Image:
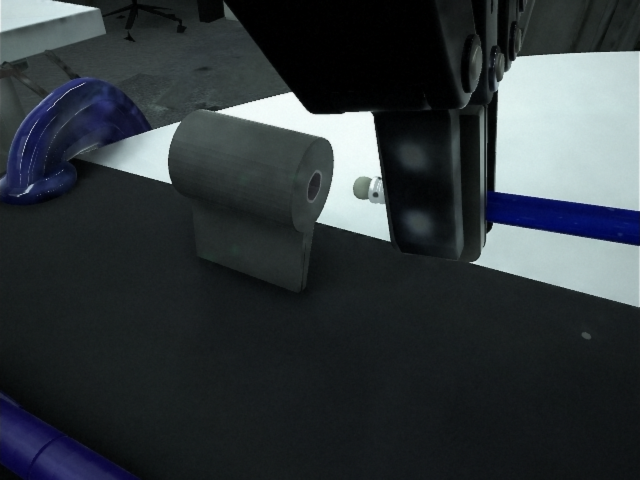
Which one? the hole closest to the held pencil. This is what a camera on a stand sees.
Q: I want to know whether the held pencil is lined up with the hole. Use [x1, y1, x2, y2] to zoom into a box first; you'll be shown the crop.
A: [270, 120, 400, 250]
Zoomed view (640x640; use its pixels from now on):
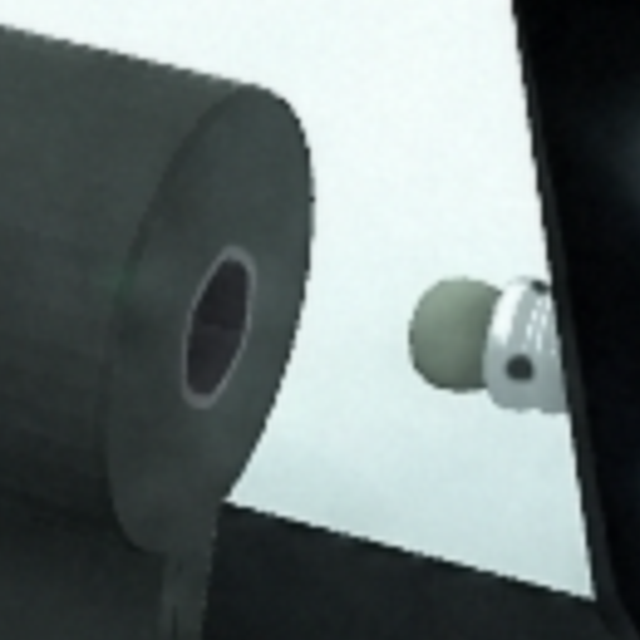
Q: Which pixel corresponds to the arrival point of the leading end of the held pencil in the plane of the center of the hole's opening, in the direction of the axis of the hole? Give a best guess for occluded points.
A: (220, 276)
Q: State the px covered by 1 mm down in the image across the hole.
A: 17.8
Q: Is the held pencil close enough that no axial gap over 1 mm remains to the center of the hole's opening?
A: no
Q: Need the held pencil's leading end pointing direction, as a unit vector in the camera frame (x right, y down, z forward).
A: [-0.89, -0.19, 0.42]
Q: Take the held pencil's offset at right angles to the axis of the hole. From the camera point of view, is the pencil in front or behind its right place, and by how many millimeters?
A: In front, 2 mm
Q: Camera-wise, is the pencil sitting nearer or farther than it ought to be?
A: nearer
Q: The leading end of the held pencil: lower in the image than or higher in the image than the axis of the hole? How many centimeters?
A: higher, 0.3 cm
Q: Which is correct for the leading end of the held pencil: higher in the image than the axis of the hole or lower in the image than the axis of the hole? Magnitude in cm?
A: higher, 0.3 cm
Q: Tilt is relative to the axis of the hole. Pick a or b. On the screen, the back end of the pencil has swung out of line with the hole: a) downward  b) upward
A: b
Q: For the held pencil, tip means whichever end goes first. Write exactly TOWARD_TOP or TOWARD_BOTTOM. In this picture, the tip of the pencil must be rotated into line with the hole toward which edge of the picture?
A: TOWARD_TOP
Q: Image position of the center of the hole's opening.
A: (218, 328)
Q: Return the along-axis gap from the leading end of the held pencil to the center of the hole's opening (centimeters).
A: 1.2 cm
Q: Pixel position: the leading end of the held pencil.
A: (413, 328)
